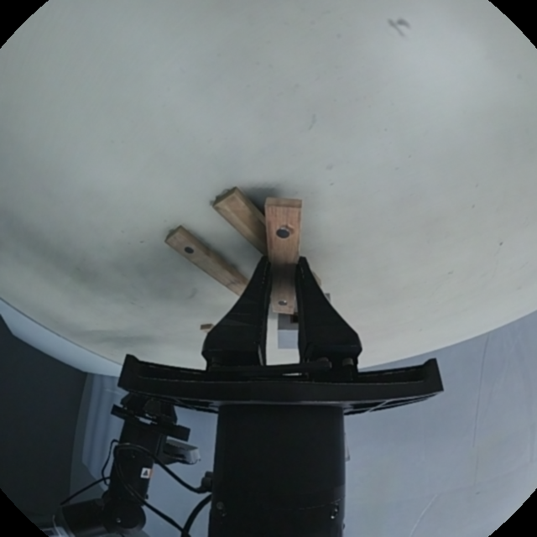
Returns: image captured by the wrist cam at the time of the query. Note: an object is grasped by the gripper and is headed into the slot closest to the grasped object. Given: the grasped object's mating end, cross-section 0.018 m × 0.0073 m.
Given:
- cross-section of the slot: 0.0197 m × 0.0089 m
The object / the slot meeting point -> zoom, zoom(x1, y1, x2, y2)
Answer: zoom(210, 250, 320, 360)
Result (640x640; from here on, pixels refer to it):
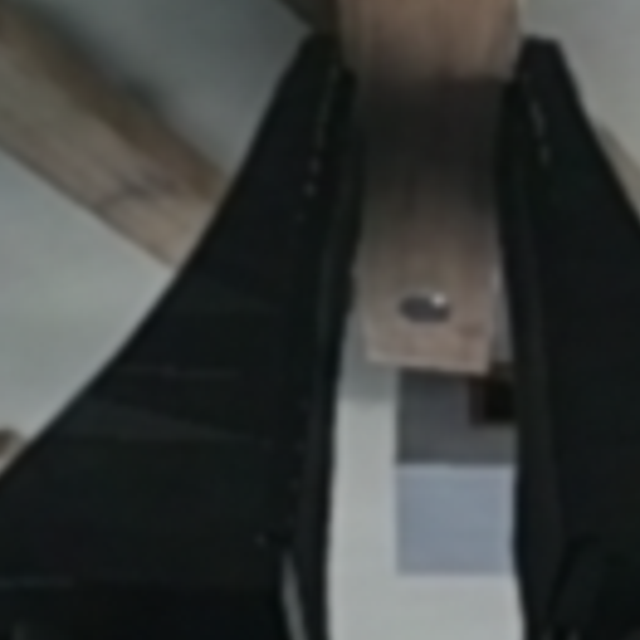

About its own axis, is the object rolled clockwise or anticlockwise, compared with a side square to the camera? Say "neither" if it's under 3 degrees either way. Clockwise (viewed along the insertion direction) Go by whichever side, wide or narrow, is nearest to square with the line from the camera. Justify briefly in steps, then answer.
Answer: Across its leading end, its midline runs from (366, 339) to (489, 352)
Square to the camera, that would run from (365, 345) to (489, 345)
So it's rolled about 7° clockwise
=> Clockwise

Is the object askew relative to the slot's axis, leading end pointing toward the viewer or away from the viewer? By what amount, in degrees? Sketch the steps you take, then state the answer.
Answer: If it were straight, the object would be seen about 27° from end-on
It's seen about 28° from end-on
Its tail end leans 28 - 27 = 1° away from the viewer, so its leading end points toward the viewer
=> Toward, 1 degree

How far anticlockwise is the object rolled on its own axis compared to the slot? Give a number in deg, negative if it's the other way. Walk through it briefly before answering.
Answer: Across its leading end, its midline runs from (366, 339) to (489, 352)
Matched to the slot, that would run from (365, 345) to (489, 346)
So it's rolled about 7° clockwise
=> -7

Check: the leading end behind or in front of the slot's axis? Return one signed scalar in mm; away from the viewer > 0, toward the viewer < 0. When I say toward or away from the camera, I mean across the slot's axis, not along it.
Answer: 2.5

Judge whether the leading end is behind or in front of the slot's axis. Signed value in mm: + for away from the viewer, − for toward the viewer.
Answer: 2.5

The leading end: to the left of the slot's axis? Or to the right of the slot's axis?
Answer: Left

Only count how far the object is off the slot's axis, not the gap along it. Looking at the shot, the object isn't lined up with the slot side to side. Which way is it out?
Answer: Left
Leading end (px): (427, 346)
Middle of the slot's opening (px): (550, 394)
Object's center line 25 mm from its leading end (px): (427, 255)
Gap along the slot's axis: 6.7 mm
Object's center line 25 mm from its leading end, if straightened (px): (429, 256)
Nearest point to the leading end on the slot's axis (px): (554, 373)
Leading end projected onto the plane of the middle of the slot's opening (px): (427, 366)
